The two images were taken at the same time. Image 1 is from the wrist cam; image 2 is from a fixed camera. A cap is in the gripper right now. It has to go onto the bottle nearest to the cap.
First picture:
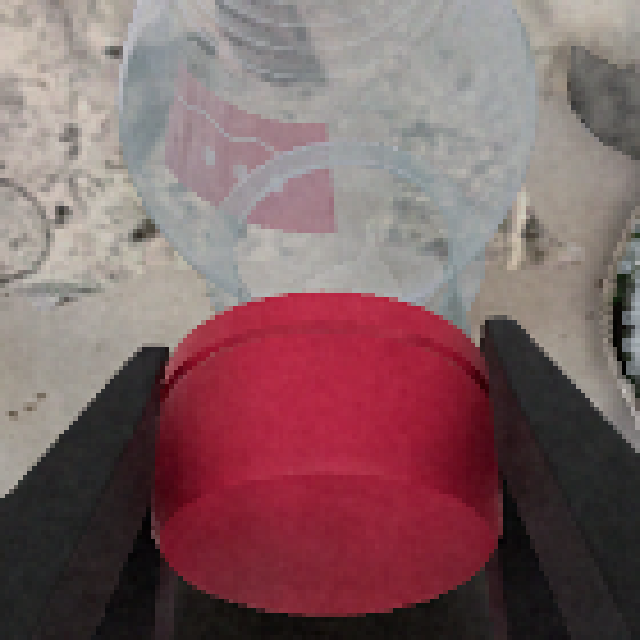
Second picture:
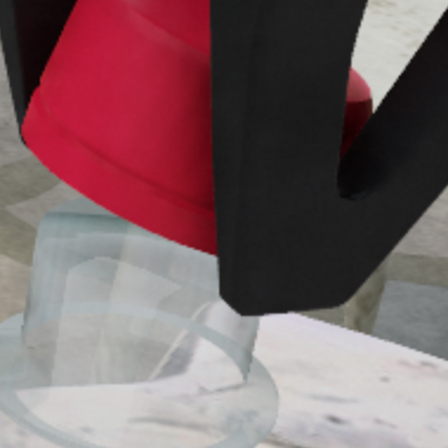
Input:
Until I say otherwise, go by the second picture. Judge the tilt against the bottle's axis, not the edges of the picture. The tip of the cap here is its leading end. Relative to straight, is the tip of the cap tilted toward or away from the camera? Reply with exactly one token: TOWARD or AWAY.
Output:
TOWARD

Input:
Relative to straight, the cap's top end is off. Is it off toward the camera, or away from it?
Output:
away

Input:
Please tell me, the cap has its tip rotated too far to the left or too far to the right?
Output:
Too far to the left.

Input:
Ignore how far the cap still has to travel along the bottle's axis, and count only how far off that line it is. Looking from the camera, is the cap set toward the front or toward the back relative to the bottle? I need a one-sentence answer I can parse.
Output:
It is set toward the front.

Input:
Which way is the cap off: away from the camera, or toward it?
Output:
toward

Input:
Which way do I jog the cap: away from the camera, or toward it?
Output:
away
